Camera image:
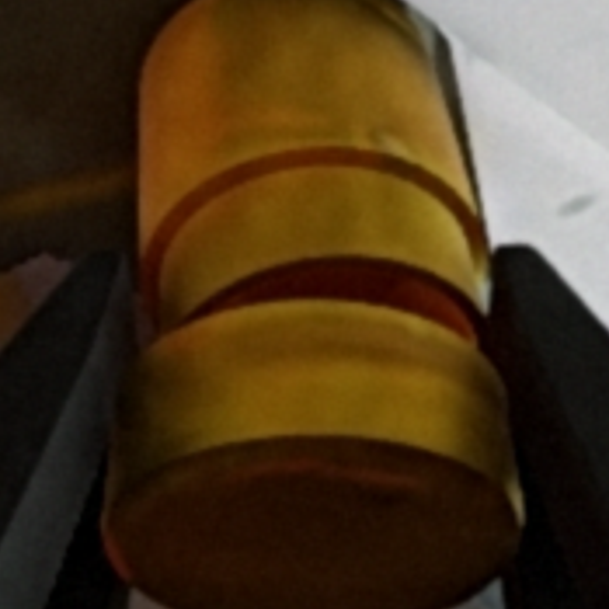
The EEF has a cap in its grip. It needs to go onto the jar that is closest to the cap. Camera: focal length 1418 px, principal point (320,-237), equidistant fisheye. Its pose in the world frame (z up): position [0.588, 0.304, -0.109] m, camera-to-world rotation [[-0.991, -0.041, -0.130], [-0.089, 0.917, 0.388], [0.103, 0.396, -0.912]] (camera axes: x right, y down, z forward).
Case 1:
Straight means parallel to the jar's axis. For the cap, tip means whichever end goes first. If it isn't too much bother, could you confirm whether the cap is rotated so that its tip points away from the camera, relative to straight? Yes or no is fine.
No
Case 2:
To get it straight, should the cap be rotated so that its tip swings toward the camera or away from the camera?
Away from the camera
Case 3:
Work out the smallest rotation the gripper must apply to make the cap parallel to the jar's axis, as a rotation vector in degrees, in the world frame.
[5, -5, 0]
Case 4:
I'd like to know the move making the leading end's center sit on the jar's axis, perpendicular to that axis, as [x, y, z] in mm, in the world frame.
[-1.4, -2.1, 0.0]
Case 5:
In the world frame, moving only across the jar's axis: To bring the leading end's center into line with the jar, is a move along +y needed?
no
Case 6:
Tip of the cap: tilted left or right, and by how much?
Right by 5°
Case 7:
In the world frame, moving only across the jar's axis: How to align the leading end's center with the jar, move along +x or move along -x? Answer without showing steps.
-x
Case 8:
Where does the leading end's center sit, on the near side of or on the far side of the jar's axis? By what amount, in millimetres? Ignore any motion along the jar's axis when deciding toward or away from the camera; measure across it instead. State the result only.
far side, 2 mm
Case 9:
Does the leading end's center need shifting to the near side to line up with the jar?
yes
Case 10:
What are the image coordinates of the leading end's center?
(311,424)
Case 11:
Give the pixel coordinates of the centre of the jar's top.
(328,373)
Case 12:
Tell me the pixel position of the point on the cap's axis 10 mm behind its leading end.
(312,539)
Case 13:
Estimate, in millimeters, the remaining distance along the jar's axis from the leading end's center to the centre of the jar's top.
3 mm
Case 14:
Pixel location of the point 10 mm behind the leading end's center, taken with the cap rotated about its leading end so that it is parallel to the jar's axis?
(325,533)
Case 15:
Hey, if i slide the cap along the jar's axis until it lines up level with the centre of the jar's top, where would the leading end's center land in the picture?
(306,392)
